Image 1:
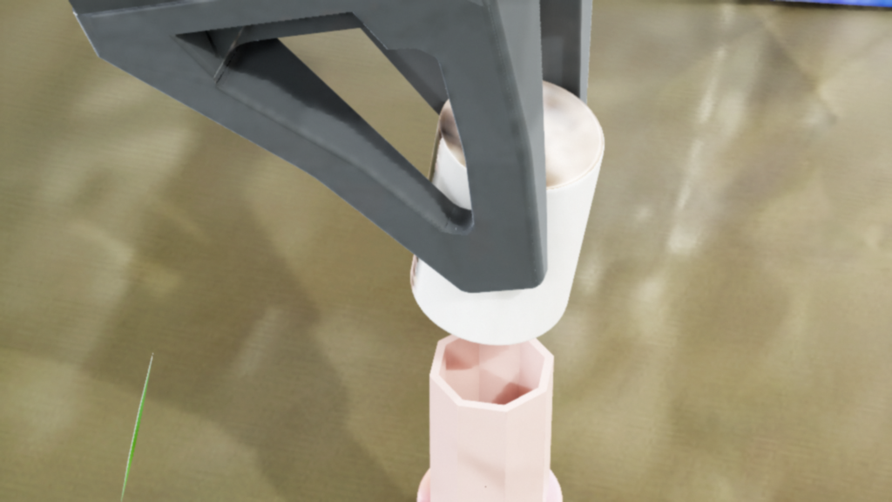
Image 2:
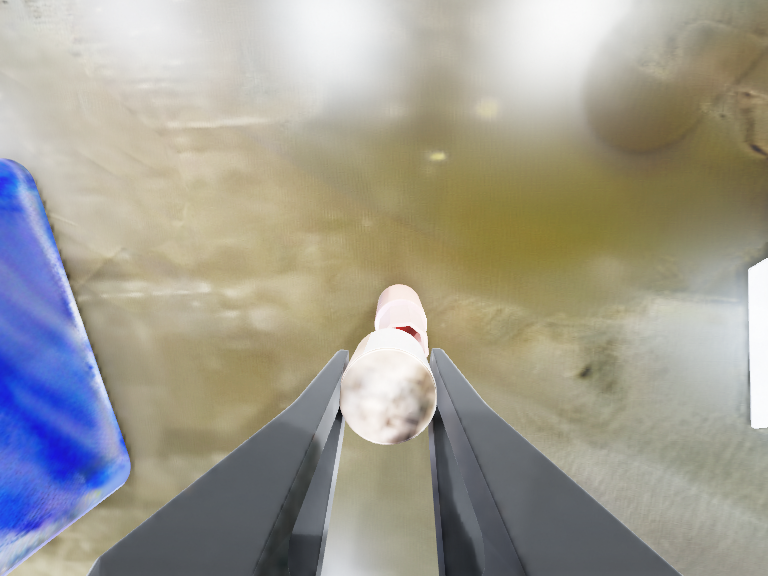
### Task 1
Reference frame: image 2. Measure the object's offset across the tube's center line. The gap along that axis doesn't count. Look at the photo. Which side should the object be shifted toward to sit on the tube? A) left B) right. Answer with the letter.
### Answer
B
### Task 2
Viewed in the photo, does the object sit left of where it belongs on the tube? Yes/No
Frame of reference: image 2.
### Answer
Yes
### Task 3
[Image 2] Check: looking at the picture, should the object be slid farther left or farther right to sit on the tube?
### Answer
Farther right
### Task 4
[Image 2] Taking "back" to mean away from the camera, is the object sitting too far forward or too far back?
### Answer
too far back
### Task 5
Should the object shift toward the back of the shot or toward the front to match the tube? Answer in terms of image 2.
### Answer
Toward the front
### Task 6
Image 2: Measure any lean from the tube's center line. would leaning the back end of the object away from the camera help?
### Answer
yes
